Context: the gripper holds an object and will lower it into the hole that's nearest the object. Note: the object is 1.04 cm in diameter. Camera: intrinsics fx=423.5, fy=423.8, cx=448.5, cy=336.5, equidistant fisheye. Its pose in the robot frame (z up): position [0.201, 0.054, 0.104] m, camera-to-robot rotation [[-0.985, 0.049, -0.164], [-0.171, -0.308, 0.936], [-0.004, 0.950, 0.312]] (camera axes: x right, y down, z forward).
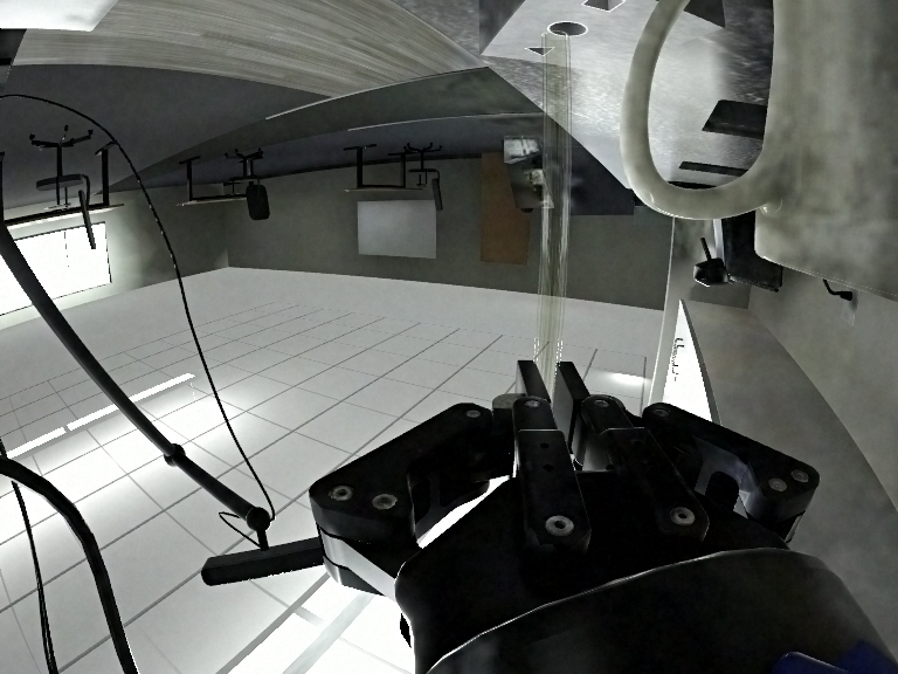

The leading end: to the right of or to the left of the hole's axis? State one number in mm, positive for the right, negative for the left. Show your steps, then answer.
Leading end at (555, 35), hole at (567, 29)
Gap along the axis ≈ 3.0 mm
Pushed straight in, it lands at (555, 28)
Its miss has a component of 12.6 px to the left
Scale that way ≈ 2.68 px/mm
Offset = 12.6 / 2.68 = 4.7 mm
Answer: -4.7

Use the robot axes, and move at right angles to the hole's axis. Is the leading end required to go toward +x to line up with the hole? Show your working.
Move to the right ≈ 4.7 mm, along [-0.91, -0.42, 0.00]
Move away from the viewer ≈ 0.4 mm, along [-0.42, 0.91, 0.00]
x: 4.7 × -0.91 + 0.4 × -0.42 = -4.4 mm
Answer: No

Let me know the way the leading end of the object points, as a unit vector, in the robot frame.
[0.00, 0.01, -1.00]

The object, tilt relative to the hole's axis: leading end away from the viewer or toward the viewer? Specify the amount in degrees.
1° away

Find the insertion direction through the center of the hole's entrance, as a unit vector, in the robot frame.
[0.00, 0.00, -1.00]

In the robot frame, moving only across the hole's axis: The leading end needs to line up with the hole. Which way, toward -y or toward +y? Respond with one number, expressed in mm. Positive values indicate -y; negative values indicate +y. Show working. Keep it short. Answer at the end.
Move to the right ≈ 4.7 mm, along [-0.91, -0.42, 0.00]
Move away from the viewer ≈ 0.4 mm, along [-0.42, 0.91, 0.00]
y: 4.7 × -0.42 + 0.4 × 0.91 = -1.6 mm
Answer: 1.6

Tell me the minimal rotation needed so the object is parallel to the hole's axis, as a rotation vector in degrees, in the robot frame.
[-1, 0, 0]
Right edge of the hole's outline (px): (586, 30)
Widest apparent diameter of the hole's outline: 37 px
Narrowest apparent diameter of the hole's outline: 14 px
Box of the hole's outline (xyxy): [549, 22, 586, 35]
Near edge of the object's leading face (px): (554, 30)
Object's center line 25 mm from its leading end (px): (557, 95)
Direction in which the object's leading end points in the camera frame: [0.01, -0.95, -0.30]
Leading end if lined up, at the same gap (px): (568, 36)
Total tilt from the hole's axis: 1°
